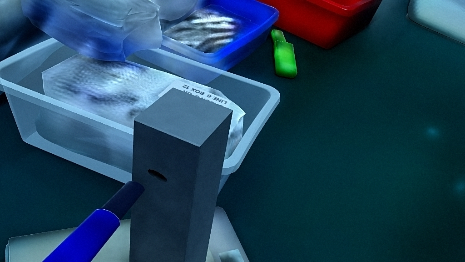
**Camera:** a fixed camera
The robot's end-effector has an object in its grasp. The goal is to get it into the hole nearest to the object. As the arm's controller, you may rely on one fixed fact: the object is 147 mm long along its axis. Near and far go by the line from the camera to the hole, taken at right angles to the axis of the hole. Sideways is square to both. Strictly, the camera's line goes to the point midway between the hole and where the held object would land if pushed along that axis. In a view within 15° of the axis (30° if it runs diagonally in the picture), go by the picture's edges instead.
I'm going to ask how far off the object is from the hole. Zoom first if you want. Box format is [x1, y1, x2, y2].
[80, 140, 190, 250]
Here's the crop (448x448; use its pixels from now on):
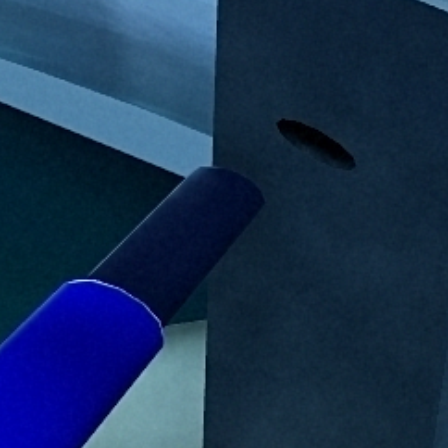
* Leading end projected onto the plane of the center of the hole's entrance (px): [303, 111]
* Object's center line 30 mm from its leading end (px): [42, 392]
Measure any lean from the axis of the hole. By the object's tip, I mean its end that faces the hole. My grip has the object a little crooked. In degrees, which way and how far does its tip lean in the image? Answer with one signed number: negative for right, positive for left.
2°
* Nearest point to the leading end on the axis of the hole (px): [255, 208]
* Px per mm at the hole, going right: 10.7
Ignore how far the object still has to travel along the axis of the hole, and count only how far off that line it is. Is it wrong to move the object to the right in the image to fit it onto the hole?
No
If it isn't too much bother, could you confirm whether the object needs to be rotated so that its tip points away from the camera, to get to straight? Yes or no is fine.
No
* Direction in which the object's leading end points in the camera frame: [0.33, -0.46, 0.83]
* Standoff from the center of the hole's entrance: 10 mm
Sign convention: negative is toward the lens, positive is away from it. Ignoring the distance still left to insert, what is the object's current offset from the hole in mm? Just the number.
-2
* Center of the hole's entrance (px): [316, 144]
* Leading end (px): [241, 173]
